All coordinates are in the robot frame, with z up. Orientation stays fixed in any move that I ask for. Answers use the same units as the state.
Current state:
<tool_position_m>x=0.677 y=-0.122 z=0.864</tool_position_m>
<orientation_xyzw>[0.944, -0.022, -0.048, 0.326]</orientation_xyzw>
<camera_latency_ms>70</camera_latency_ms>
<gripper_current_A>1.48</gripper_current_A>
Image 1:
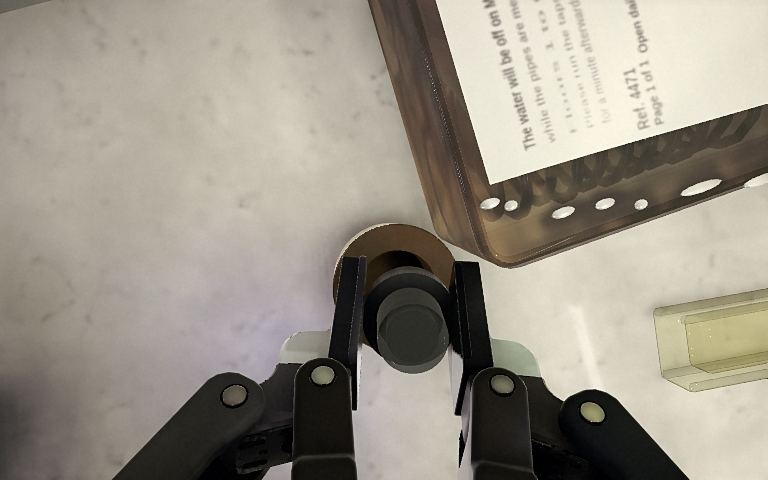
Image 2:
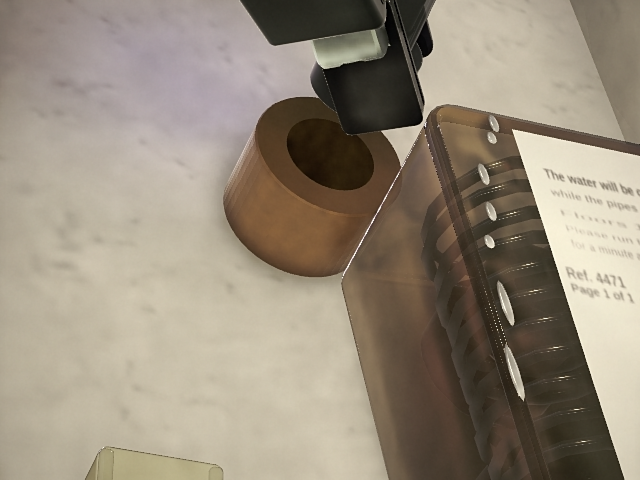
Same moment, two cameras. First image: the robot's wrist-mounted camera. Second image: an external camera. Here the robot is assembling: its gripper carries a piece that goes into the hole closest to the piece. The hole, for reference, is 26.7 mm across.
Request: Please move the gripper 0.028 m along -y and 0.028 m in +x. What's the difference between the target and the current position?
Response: x=0.028 y=-0.028 z=0.000
